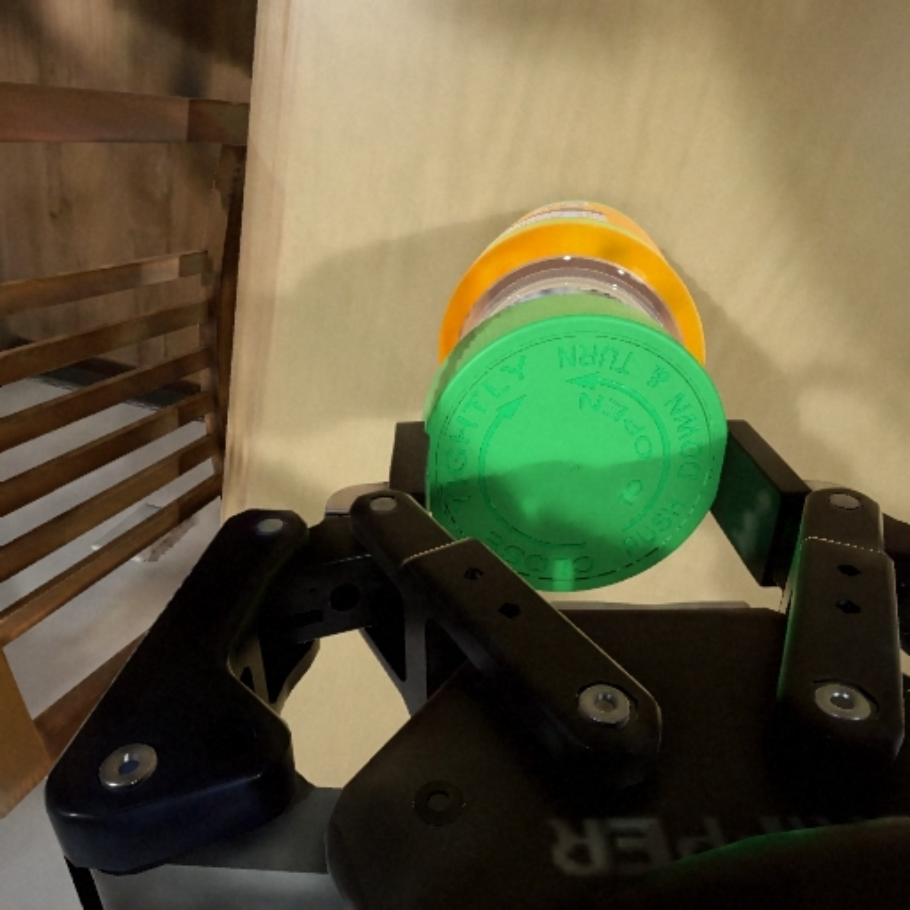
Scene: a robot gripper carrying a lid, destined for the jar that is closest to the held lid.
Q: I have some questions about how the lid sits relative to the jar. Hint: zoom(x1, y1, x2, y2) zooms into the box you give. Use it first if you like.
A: zoom(230, 160, 750, 680)
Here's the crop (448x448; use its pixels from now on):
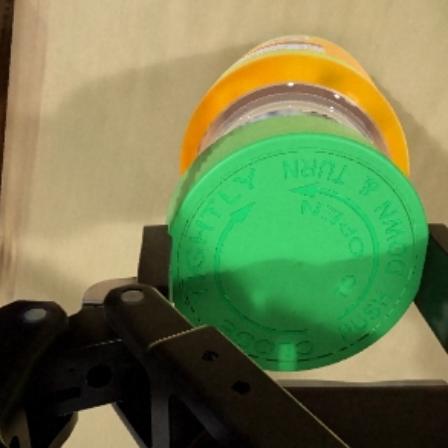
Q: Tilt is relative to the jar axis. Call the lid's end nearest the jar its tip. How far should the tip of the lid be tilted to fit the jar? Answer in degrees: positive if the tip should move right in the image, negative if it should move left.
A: +11°
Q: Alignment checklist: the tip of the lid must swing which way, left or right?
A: right
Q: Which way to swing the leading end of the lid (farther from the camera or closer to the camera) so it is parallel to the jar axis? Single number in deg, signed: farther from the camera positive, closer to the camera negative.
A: 1
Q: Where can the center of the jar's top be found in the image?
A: (289, 203)
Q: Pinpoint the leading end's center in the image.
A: (285, 236)
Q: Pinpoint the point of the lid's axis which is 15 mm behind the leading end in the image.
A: (294, 258)
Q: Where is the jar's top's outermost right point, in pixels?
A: (384, 211)
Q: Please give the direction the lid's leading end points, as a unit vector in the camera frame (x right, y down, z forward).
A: [-0.02, -0.42, 0.91]
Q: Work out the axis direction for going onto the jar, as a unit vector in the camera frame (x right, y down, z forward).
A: [0.18, -0.39, 0.90]
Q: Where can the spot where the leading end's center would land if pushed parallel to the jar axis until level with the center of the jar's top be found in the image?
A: (289, 203)
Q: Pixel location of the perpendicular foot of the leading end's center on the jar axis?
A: (285, 235)
